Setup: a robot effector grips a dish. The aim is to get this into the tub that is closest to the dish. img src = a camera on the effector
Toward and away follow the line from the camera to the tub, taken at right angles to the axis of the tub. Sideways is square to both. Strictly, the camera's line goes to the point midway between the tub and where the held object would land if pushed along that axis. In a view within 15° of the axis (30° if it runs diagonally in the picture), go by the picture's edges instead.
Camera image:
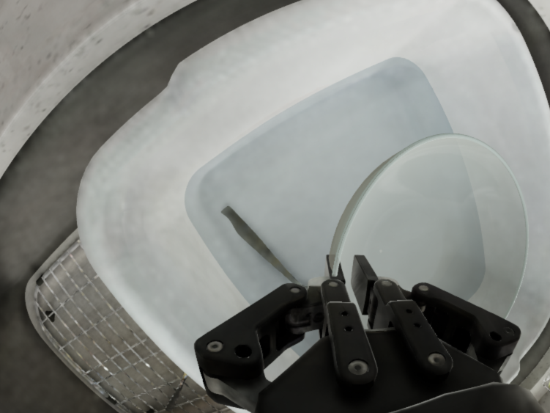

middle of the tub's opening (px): (386, 254)
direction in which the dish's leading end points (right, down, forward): [-0.15, -0.17, 0.97]
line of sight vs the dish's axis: 36.6°
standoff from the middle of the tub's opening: 25 mm
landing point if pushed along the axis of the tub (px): (394, 243)

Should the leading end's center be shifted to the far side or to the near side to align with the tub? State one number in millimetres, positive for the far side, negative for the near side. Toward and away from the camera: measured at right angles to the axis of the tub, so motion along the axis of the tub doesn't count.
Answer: 0

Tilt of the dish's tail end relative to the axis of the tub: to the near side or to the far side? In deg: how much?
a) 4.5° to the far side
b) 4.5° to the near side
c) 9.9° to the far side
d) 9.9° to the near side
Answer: b

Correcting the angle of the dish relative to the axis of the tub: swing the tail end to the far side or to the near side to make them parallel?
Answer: far side

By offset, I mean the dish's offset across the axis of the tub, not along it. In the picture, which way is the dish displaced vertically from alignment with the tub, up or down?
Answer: Up

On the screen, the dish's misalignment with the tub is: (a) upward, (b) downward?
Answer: (a) upward

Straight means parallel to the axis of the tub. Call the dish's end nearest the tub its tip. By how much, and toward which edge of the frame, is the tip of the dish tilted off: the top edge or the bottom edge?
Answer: 5.5° toward the bottom edge
